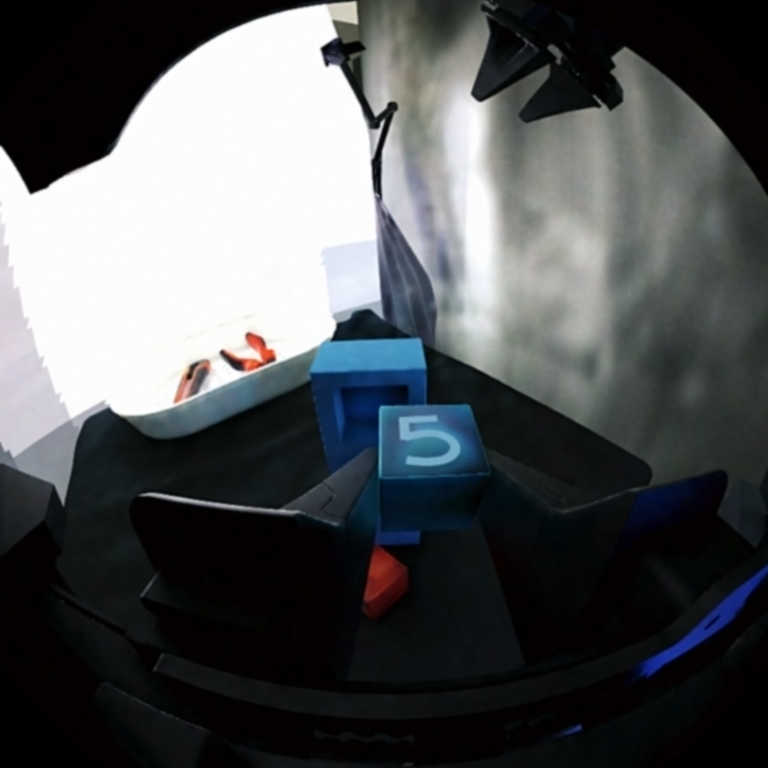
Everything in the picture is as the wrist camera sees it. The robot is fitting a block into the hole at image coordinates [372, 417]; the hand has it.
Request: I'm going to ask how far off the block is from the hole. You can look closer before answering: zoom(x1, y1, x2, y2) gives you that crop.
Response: zoom(290, 220, 620, 550)
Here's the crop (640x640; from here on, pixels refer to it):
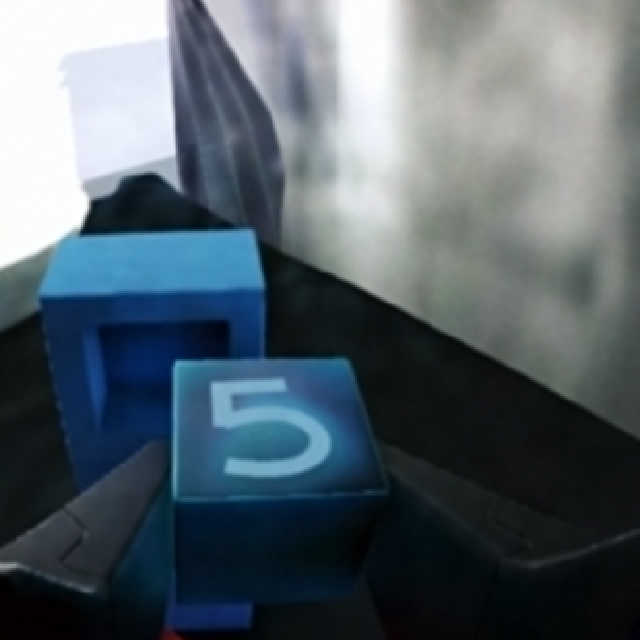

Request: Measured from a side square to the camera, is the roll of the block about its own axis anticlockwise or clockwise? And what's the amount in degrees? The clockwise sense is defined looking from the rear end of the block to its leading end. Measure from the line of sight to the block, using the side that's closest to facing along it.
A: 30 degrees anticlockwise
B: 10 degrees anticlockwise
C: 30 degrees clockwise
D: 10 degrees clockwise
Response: D

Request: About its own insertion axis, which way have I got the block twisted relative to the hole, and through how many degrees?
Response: Clockwise, through 2 degrees.

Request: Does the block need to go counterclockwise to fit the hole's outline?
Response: Yes

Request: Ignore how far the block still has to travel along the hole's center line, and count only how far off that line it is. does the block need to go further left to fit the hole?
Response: yes

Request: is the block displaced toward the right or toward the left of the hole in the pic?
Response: toward the right

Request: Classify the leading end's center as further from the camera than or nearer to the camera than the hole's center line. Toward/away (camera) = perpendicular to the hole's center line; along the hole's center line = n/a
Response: nearer

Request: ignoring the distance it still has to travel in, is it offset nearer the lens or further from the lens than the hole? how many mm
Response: nearer the lens, 11.0 mm

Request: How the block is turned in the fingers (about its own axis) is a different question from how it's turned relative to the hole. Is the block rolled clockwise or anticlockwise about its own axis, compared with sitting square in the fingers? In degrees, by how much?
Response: 1 degree clockwise

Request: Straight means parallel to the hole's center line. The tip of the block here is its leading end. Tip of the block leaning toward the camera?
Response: Yes

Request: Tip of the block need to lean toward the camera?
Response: No

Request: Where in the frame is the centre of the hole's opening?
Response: (159, 382)

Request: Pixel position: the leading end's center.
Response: (256, 420)

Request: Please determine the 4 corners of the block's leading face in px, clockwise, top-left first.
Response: (173, 358), (348, 356), (324, 471), (175, 475)

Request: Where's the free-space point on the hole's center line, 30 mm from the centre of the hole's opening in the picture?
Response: (152, 477)

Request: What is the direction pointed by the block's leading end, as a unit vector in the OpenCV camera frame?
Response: [-0.01, -0.58, 0.82]

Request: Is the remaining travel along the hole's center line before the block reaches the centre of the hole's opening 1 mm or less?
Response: no

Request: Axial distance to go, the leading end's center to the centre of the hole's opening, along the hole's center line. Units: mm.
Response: 26.7 mm

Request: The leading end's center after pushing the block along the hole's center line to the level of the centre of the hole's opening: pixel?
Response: (247, 340)

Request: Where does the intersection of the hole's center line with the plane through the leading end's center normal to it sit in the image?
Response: (153, 464)

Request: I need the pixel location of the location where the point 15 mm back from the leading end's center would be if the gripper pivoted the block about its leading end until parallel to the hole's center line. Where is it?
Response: (263, 479)
